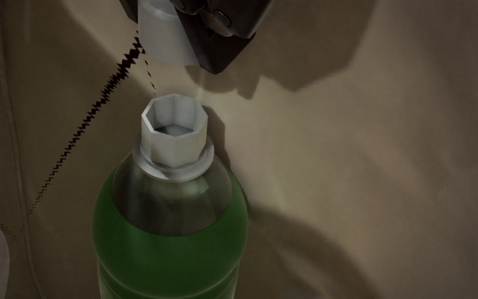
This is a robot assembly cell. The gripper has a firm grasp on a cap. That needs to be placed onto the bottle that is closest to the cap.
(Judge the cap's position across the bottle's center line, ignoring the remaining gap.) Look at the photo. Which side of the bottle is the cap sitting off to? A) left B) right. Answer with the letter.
B

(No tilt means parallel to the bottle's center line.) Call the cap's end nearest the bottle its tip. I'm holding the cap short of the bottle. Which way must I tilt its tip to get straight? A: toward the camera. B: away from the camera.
A

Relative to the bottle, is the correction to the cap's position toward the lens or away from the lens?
Toward the lens

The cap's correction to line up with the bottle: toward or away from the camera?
Toward
